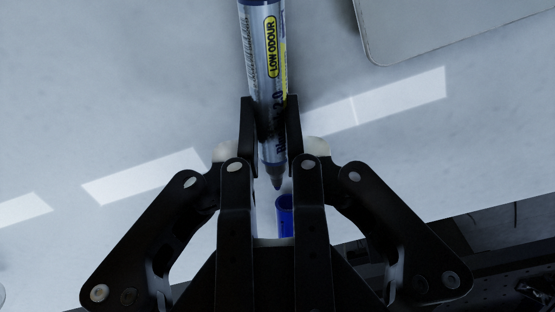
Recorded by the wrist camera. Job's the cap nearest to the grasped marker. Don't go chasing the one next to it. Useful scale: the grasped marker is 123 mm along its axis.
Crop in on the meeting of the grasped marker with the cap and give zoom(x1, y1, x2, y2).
zoom(220, 140, 320, 240)
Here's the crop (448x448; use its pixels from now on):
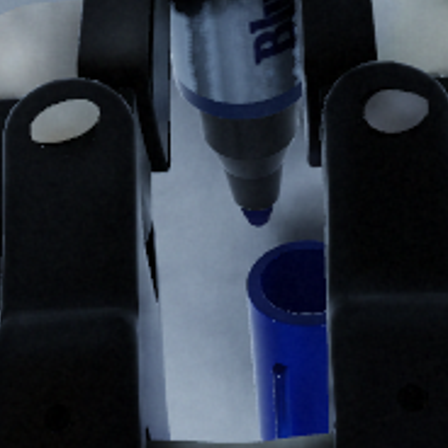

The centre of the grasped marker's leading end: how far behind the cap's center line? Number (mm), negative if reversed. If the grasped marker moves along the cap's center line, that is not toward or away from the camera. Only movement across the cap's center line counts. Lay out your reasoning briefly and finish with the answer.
Leading end at (258, 224), cap at (306, 280)
Gap along the axis ≈ 9.3 mm
Pushed straight in, it lands at (261, 270)
Its miss has a component of 12.1 px away from the viewer
Scale that way ≈ 4.81 px/mm
Offset = 12.1 / 4.81 = 2.5 mm
So: 2.5

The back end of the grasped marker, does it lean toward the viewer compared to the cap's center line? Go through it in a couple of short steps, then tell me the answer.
Leading end at (258, 224)
30 mm back along its center line: (245, 75)
If it were straight, that would be at (248, 56)
The difference has a component of 18.0 px toward the viewer
At about 4.5 px/mm, that's 18.0 / 4.5 = 4.0 mm
Its back end leans asin(4.0 / 30) = 8° that way, so its leading end points away from the viewer
So: Yes

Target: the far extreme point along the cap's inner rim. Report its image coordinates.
(304, 248)

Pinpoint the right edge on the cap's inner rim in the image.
(353, 278)

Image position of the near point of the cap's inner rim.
(308, 314)

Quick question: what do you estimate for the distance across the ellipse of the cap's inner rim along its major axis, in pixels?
93

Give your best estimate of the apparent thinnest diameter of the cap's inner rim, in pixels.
66

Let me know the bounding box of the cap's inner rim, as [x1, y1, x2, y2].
[260, 248, 353, 314]

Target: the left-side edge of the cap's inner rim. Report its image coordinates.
(260, 282)

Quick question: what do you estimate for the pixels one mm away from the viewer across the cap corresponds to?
4.9

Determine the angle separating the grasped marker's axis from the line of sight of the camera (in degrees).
40

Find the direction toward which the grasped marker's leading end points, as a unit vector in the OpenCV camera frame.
[0.06, 0.72, 0.69]

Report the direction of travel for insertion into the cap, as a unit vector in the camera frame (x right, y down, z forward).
[0.04, 0.80, 0.59]
